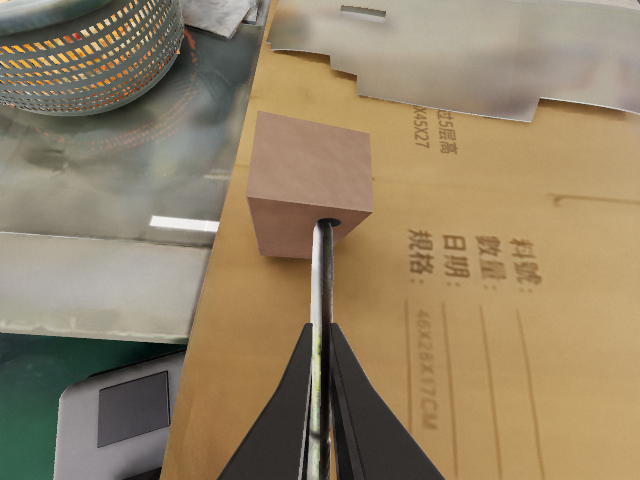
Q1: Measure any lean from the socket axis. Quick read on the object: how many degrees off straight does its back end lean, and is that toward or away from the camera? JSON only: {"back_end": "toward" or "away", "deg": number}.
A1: {"back_end": "away", "deg": 11}
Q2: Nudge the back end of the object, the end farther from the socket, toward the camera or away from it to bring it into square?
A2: Toward the camera
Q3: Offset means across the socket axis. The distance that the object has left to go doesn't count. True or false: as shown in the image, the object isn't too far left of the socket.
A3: False
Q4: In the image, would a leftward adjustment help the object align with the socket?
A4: No
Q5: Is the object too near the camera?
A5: Yes
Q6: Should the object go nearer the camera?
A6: No
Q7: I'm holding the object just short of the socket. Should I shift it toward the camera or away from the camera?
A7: I should shift it away from the camera.
